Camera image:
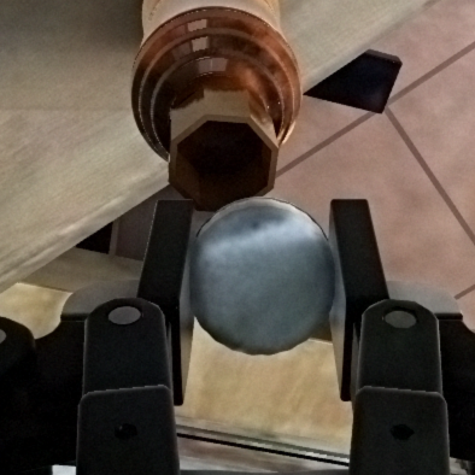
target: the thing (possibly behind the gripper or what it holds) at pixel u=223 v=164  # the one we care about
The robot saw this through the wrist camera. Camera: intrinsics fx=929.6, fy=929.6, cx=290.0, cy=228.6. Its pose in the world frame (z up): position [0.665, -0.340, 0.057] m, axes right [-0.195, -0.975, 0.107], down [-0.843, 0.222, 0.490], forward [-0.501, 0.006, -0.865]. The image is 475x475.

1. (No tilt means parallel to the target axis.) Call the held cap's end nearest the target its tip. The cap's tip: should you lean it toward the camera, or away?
toward
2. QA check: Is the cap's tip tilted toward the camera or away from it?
The tip is tilted 26° away from the camera.
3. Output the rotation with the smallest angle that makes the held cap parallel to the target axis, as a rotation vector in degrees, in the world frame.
[-2, -26, 0]
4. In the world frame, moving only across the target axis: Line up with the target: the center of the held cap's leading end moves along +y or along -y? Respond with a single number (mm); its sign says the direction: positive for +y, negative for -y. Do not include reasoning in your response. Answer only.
3.2
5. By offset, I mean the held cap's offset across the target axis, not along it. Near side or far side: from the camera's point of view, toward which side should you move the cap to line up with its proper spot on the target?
Near side
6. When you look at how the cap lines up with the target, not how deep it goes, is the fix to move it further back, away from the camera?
No
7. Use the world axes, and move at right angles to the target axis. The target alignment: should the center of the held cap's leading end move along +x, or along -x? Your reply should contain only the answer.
+x
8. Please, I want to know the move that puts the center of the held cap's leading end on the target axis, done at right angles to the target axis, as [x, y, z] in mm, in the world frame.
[15.7, 3.2, 0.0]
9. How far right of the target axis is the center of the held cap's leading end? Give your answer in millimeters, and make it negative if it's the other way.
5.0
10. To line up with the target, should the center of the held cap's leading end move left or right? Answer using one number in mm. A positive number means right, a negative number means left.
-5.0
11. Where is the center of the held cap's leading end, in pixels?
(260,269)
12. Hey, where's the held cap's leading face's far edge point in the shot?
(269,341)
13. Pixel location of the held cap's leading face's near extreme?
(252,196)
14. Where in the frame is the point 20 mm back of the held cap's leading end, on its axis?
(262,282)
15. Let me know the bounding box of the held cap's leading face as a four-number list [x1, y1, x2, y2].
[188, 197, 333, 341]
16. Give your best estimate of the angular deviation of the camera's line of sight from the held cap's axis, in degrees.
7 deg
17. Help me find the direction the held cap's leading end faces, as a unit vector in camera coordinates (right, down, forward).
[-0.04, -0.07, 1.00]
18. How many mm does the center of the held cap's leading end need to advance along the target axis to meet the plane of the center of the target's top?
18.7 mm
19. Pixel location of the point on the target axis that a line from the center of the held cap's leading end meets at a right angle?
(227,206)
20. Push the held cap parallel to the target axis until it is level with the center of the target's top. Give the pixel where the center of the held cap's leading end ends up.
(254,224)
